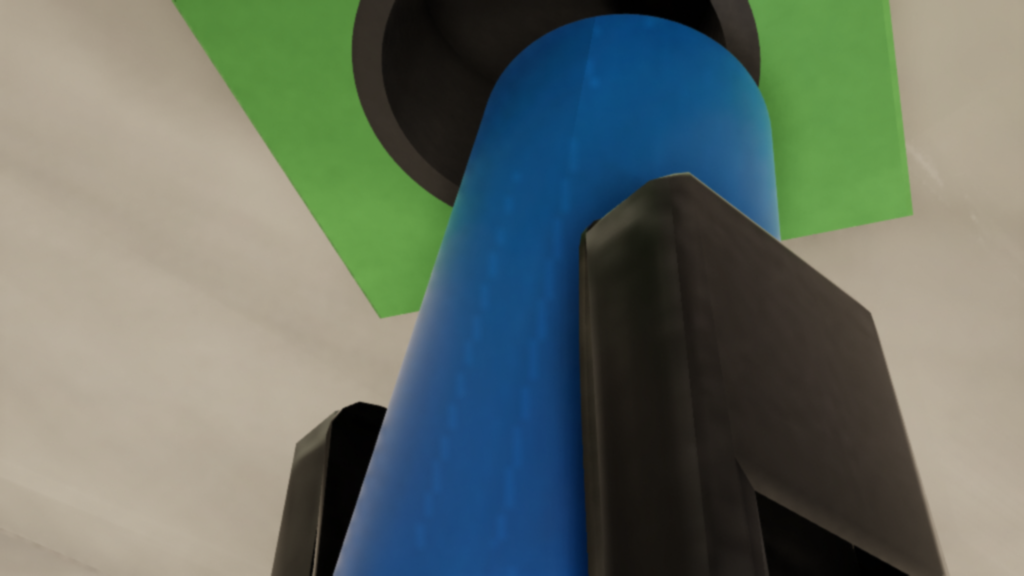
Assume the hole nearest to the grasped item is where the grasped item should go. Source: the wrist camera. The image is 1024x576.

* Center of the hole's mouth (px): (552, 82)
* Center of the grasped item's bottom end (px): (624, 142)
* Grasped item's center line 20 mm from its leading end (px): (609, 268)
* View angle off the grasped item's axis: 33.5°
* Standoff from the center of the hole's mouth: 1.7 mm
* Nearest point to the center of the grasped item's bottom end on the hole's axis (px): (550, 92)
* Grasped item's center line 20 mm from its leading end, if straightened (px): (620, 276)
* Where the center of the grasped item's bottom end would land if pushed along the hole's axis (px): (624, 132)
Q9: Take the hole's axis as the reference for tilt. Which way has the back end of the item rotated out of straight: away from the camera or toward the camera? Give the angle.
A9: Toward the camera, 2.5°
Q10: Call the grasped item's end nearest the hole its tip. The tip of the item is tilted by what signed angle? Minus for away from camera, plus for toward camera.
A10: -2.5°
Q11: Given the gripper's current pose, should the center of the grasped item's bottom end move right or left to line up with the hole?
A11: Left
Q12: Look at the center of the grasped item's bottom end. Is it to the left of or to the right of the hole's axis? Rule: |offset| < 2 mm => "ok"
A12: Right
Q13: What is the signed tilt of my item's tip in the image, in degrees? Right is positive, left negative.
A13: 3.0°
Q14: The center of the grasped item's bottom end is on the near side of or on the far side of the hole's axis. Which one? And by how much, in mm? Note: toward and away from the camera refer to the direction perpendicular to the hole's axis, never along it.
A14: 5.5 mm to the far side
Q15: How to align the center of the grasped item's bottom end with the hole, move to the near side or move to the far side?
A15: Near side
